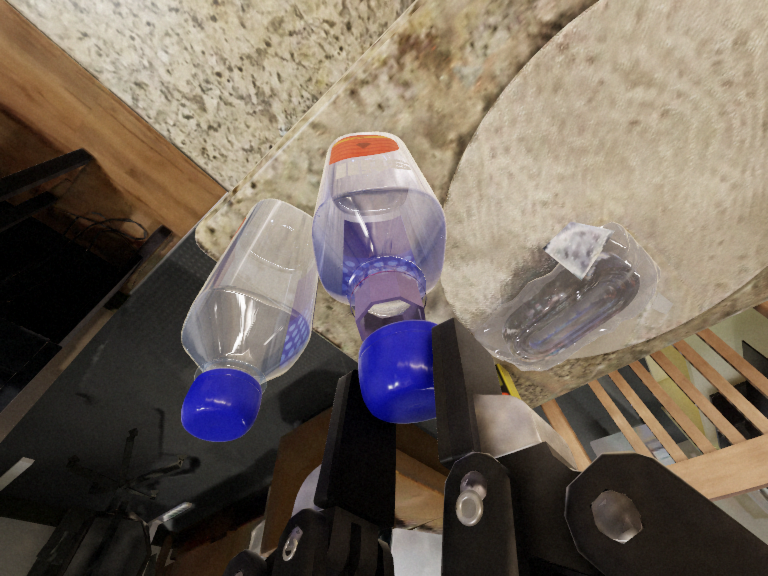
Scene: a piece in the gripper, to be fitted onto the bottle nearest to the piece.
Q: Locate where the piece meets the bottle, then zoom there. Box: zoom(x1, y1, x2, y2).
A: zoom(290, 220, 510, 440)
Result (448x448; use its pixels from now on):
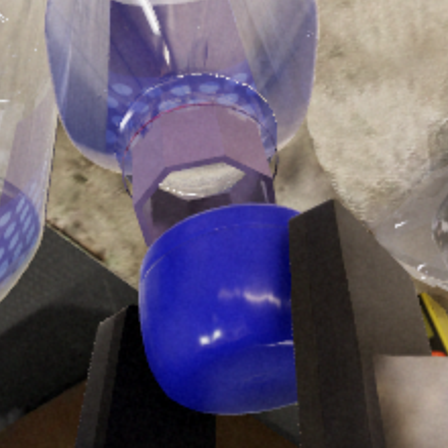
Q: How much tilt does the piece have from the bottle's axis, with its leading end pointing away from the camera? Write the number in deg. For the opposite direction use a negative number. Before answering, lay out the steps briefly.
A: If it were straight, the piece would be seen about 48° from end-on
It's seen about 58° from end-on
Its back end leans 58 - 48 = 10° further from the camera, so its leading end points nearer to the camera
Answer: -10
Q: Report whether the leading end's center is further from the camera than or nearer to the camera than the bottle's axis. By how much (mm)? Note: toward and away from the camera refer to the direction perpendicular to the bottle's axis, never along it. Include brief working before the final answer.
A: Leading end at (235, 258), bottle at (207, 213)
Gap along the axis ≈ 12.4 mm
Pushed straight on, it lands at (225, 206)
Its miss has a component of 4.1 px nearer to the camera
Scale that way ≈ 4.11 px/mm
Offset = 4.1 / 4.11 = 1.0 mm
Answer: nearer, 1.0 mm
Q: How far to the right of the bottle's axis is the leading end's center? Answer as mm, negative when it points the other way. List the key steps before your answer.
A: Leading end at (235, 258), bottle at (207, 213)
Gap along the axis ≈ 12.4 mm
Pushed straight on, it lands at (225, 206)
Its miss has a component of 18.8 px to the right
Scale that way ≈ 5.62 px/mm
Offset = 18.8 / 5.62 = 3.3 mm
Answer: 3.3
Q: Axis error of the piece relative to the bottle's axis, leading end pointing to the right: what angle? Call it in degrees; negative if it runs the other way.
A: 0
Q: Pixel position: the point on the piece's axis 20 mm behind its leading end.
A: (258, 378)
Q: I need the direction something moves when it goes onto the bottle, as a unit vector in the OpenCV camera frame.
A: [-0.09, -0.59, 0.80]
